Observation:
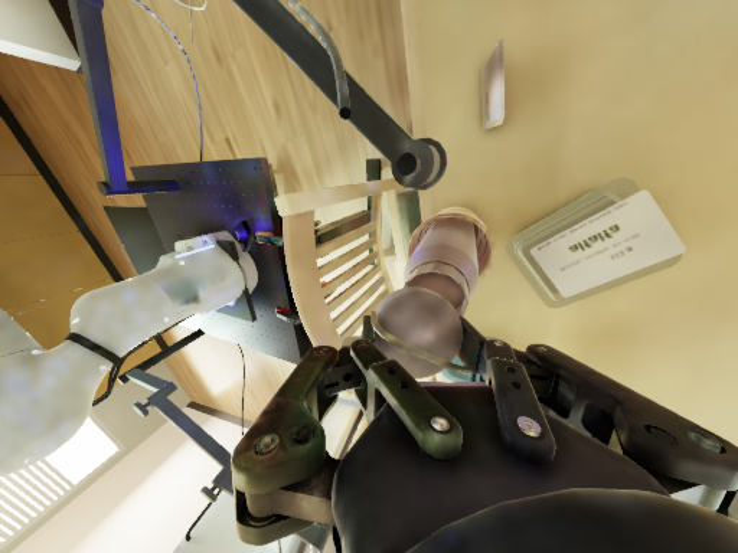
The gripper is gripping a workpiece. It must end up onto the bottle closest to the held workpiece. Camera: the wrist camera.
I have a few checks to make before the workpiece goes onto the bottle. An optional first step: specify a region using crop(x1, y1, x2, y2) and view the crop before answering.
crop(340, 210, 530, 400)
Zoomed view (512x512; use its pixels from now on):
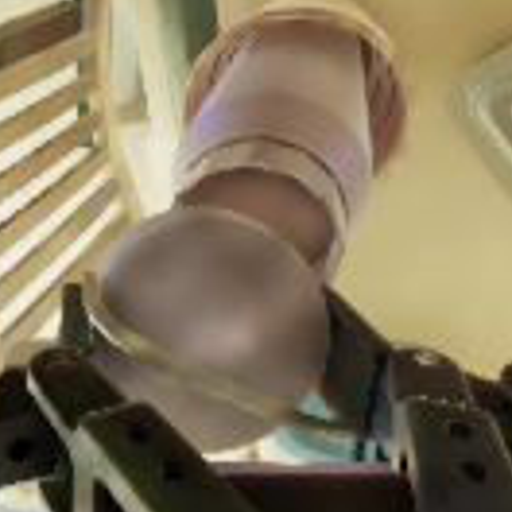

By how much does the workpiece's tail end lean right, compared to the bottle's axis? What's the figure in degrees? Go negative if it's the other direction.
19

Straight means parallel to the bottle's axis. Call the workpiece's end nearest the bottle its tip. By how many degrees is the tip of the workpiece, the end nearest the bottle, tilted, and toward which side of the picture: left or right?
19° to the left

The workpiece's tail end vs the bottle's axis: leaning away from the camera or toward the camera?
Toward

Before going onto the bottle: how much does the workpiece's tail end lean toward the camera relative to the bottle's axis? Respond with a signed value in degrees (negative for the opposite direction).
22

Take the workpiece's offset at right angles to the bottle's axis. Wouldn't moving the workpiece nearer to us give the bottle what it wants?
Yes

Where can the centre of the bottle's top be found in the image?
(250, 241)

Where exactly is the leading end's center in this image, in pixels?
(193, 314)

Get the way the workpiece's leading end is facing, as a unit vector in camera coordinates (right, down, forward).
[-0.02, -0.14, 0.99]

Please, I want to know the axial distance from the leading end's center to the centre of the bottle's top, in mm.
34

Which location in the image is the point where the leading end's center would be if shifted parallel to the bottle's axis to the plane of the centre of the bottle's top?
(216, 250)
